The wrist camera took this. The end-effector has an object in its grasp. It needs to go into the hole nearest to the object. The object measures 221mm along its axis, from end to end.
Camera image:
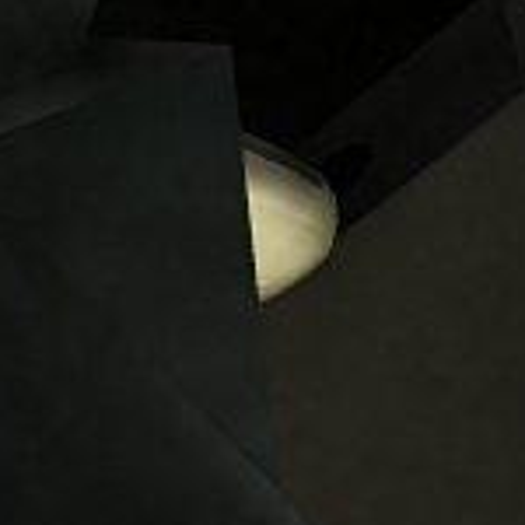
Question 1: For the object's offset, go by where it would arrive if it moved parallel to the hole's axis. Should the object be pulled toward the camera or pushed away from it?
pushed
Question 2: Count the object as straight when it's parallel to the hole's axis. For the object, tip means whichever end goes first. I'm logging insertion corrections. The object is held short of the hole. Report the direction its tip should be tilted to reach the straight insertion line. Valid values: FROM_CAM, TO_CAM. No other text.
TO_CAM
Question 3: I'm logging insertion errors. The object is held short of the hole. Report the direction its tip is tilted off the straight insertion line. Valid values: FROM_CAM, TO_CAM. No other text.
FROM_CAM
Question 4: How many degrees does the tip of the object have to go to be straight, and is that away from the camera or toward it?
6°, toward the camera
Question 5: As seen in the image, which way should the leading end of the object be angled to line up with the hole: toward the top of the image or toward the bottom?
bottom
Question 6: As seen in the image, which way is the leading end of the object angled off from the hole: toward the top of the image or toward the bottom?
top
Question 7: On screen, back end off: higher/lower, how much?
Lower, 3°
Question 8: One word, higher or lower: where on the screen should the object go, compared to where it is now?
higher
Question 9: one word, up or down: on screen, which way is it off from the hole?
down
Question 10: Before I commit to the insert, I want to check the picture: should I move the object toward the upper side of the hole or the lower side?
Move it toward the upper side in the picture.
